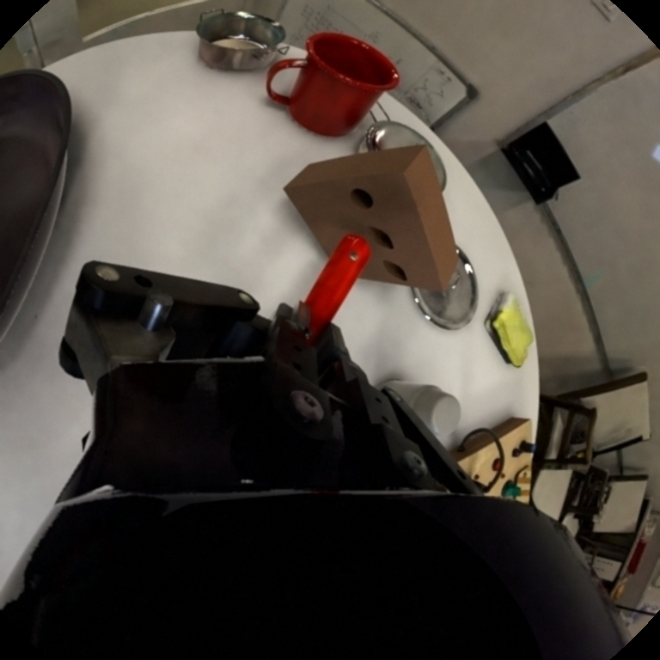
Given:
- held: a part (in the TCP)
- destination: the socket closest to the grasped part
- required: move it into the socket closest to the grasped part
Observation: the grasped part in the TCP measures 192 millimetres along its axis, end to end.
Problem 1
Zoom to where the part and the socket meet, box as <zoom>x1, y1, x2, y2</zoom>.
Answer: <zoom>290, 180, 460, 350</zoom>
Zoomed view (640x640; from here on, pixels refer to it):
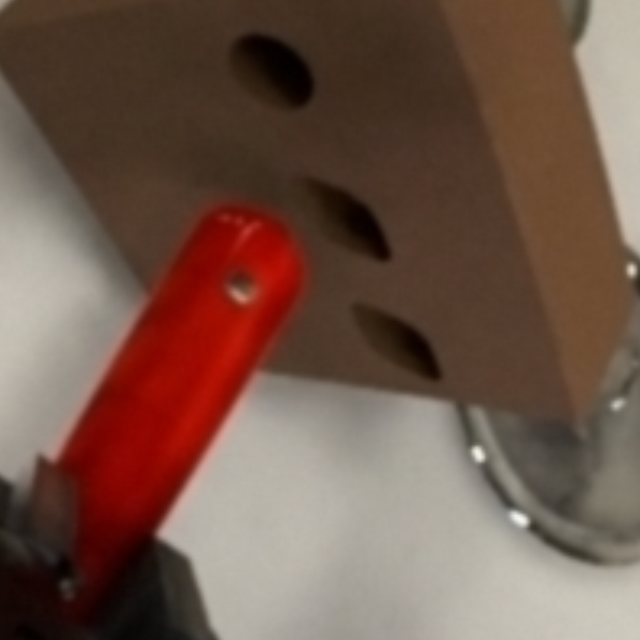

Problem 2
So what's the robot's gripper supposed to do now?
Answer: Swing the part's tail end 3.7 degrees left, pivoting on its leading end. Shift the part 8.7 mm right and 1.5 mm away from the camera. Then guide it straight in.
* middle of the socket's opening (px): (340, 218)
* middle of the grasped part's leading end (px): (271, 222)
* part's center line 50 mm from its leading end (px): (114, 480)
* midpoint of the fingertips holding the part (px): (69, 559)
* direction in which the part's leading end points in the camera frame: [0.47, -0.83, 0.28]
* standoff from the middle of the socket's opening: 9.7 mm
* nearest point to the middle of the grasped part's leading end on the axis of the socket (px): (313, 258)
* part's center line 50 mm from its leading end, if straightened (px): (96, 465)
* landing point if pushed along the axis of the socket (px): (299, 182)
